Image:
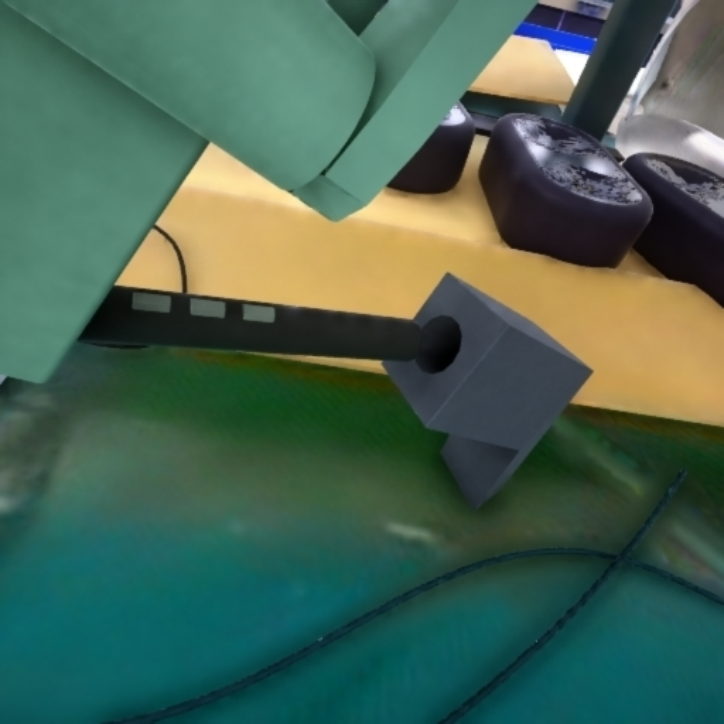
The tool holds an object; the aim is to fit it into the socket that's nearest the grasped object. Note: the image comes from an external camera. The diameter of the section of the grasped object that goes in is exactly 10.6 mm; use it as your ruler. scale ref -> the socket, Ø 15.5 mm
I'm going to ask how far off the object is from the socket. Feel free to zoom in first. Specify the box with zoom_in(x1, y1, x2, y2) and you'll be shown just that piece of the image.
zoom_in(260, 190, 550, 480)
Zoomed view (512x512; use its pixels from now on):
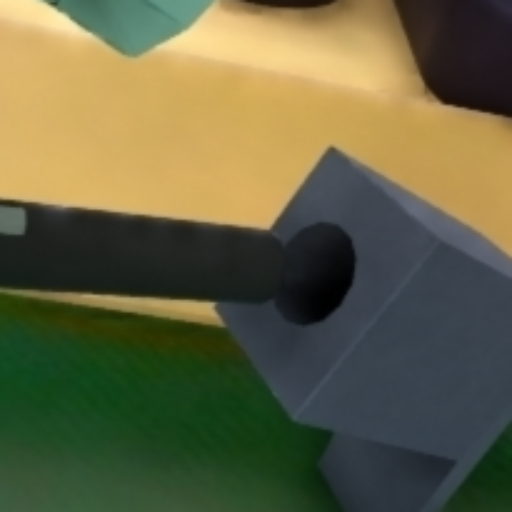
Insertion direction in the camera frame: [0.75, 0.25, 0.62]
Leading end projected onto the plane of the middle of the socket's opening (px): (304, 281)
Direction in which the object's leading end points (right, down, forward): [0.89, 0.05, 0.46]
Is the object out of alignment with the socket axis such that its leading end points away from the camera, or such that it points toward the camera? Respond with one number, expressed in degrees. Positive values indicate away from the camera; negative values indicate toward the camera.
-9
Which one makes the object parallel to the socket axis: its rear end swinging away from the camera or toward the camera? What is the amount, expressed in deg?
Toward, 9°
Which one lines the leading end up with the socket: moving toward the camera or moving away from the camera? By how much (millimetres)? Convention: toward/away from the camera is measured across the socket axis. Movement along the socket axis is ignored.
Toward, 1 mm
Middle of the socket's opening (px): (311, 273)
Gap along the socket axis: 7 mm
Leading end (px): (269, 267)
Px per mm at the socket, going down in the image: 7.0
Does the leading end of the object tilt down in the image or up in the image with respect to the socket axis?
Up
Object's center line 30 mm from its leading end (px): (62, 248)
